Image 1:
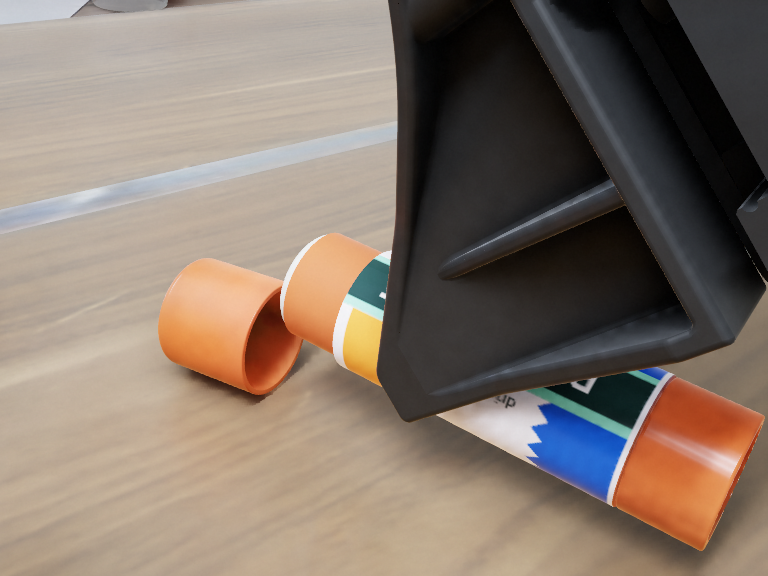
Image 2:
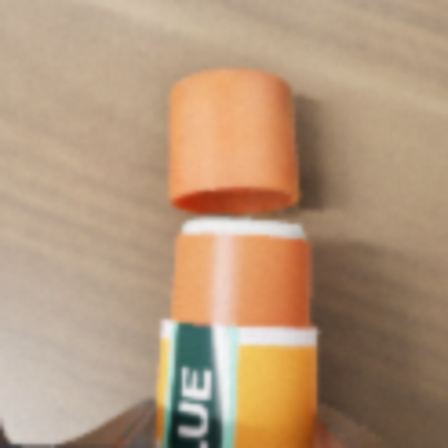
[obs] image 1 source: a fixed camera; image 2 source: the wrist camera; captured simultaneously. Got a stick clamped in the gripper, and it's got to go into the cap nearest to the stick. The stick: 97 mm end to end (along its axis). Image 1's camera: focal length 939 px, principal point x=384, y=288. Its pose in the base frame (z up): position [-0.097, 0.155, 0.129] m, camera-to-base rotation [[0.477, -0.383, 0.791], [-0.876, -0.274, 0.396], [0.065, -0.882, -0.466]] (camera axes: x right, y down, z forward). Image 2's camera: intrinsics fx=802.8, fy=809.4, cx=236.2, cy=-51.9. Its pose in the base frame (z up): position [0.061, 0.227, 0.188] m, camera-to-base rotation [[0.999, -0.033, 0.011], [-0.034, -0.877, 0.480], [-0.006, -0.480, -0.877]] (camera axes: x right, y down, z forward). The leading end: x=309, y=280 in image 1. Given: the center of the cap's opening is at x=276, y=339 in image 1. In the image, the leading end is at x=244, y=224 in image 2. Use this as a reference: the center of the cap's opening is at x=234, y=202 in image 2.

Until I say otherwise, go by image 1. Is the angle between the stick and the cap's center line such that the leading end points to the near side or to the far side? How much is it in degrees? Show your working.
If it were straight, the stick would be seen about 62° from end-on
It's seen about 61° from end-on
Its tail end leans 62 - 61 = 1° to the near side, so its leading end points to the far side
So: 1 degree to the far side

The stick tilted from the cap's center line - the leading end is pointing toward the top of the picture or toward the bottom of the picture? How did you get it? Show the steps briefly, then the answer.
Leading end at x=309, y=280
50 mm back along its center line: x=504, y=374
If it were straight, that would be at x=517, y=346
The difference has a component of 29.8 px toward the bottom of the picture
At about 4.93 px/mm, that's 29.8 / 4.93 = 6.0 mm
Its tail end leans asin(6.0 / 50) = 7° that way, so its leading end points toward the top of the picture
So: Up

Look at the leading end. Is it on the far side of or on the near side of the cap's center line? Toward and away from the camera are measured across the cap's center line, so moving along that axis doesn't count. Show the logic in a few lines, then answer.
Image 1: leading end at x=309, y=280, cap at x=276, y=339
Image 2: leading end at x=244, y=224, cap at x=234, y=202
Let g be the gap along the axis, d the offset away from image 1's camera, and s the offset downward in image 1
s ≈ -15.3 mm
In image 1 it looks 2.4 mm out along the axis: 0.88 g + 0.48 d + 0.02 s = 2.4
In image 2 it looks 1.7 mm across the axis (right is positive): 0.83 d - 0.56 s = 1.7
Solving: g = 7.6 mm, d = -8.3 mm
So: Near side

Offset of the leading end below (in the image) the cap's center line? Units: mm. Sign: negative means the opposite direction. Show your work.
Leading end at x=309, y=280, cap at x=276, y=339
Gap along the axis ≈ 7.6 mm
Pushed straight in, it lands at x=281, y=271
Its miss has a component of 66.4 px toward the top of the picture
Scale that way ≈ 4.33 px/mm
Offset = 66.4 / 4.33 = 15.3 mm
So: -15.3

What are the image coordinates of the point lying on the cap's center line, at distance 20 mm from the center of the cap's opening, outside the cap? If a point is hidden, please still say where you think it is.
x=349, y=365

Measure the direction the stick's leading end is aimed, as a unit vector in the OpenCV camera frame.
[-0.82, -0.38, 0.42]

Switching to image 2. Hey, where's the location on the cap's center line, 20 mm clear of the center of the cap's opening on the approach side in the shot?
x=237, y=306

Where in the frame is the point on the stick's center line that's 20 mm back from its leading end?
x=239, y=344

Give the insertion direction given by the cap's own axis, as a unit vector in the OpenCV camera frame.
[-0.03, -0.88, 0.48]

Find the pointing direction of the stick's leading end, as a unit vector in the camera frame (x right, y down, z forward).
[0.05, -0.92, 0.40]

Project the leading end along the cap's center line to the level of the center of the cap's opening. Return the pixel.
x=242, y=183

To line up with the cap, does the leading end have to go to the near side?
No

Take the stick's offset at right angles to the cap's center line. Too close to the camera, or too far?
Too close.
